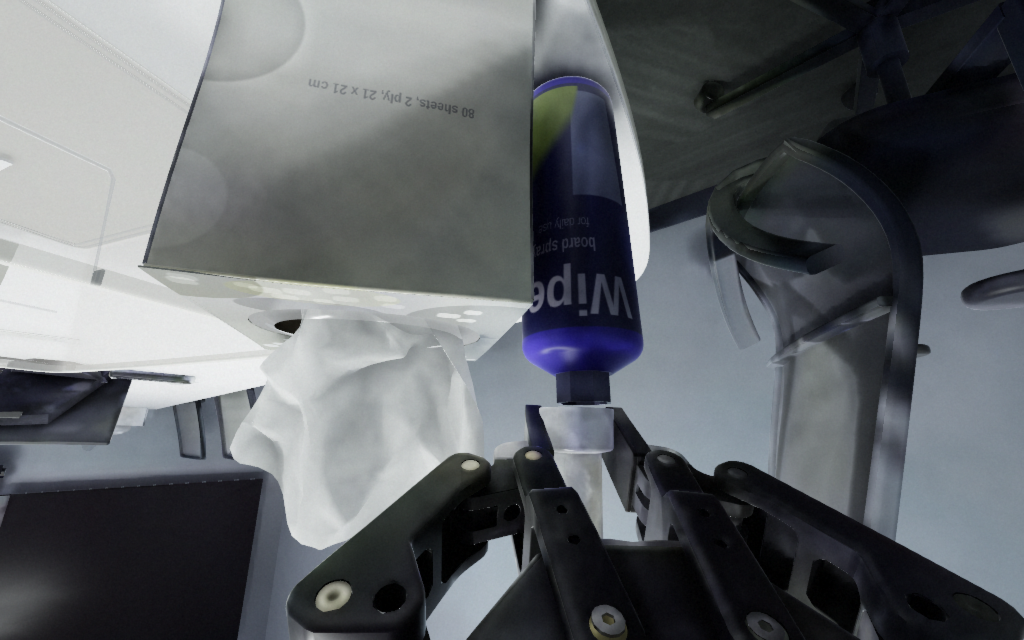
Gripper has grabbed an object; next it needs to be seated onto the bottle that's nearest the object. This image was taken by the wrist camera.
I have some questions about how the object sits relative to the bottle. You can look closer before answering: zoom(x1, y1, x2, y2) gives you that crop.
zoom(500, 360, 660, 520)
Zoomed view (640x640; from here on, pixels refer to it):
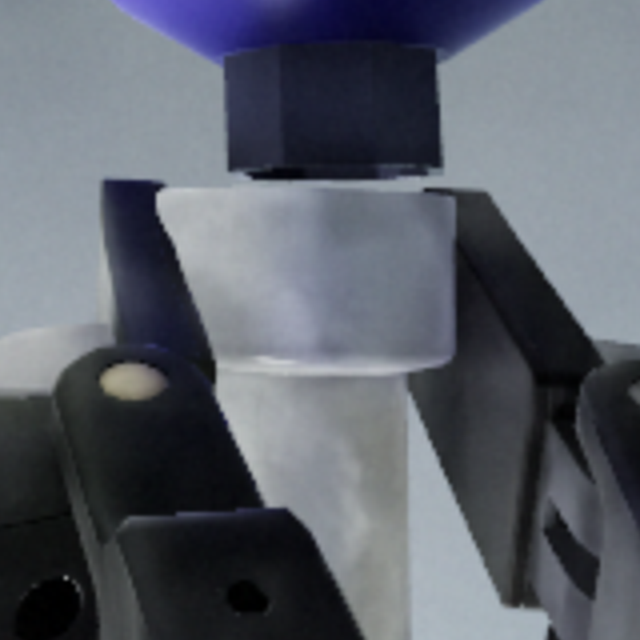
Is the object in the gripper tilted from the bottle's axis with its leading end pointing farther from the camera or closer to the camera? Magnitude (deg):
2° closer
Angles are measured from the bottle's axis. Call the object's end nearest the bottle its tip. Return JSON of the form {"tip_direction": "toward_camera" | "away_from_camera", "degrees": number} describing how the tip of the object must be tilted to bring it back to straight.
{"tip_direction": "away_from_camera", "degrees": 2}
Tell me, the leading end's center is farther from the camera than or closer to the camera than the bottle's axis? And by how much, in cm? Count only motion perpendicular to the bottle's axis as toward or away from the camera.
Can't tell exactly from this view: probably between 1.70 cm closer and 0.40 cm farther. A closer look or another angle would help.
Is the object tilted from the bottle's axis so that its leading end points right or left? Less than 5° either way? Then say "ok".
ok
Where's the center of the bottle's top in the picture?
(336, 173)
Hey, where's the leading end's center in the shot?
(303, 194)
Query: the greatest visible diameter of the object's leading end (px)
299
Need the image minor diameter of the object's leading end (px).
12
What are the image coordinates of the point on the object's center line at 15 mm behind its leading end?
(305, 355)
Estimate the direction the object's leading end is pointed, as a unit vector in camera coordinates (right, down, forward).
[0.02, -0.97, 0.24]
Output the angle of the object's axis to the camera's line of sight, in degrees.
88
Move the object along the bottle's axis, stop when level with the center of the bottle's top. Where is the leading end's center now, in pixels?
(302, 165)
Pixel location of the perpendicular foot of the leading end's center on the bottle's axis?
(337, 201)
